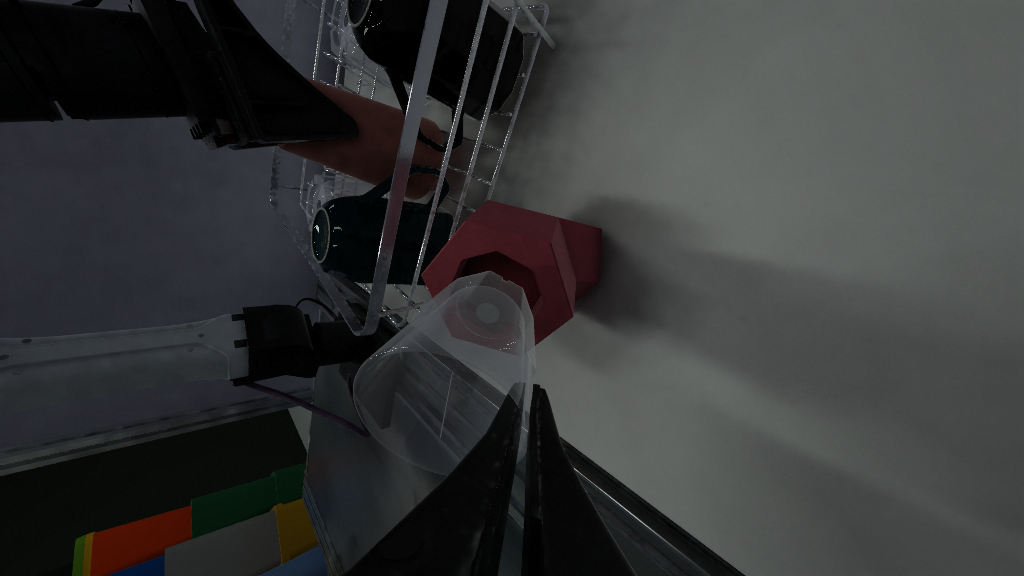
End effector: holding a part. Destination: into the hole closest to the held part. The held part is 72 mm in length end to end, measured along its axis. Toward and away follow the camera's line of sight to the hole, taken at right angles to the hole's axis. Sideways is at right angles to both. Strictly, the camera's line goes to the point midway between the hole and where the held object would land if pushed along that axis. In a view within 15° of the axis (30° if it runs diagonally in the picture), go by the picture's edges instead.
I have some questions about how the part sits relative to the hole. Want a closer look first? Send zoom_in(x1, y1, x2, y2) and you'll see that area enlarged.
zoom_in(370, 240, 620, 490)
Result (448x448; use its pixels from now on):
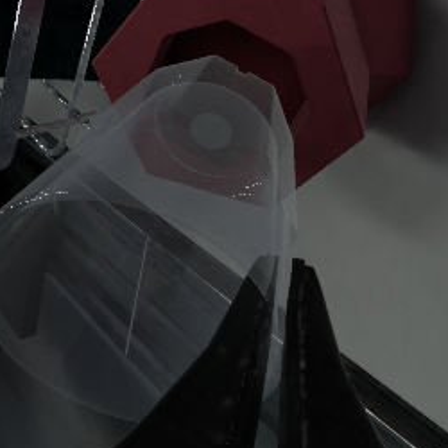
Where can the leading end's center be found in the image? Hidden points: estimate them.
[213, 126]
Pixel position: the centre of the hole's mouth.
[224, 100]
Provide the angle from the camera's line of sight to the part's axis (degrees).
36
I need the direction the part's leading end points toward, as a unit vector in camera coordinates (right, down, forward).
[0.18, -0.47, 0.86]
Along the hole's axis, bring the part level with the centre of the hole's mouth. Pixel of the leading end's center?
[225, 101]
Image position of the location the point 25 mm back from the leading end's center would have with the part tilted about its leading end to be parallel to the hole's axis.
[187, 177]
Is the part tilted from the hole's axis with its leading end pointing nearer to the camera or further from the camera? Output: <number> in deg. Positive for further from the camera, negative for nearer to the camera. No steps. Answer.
1
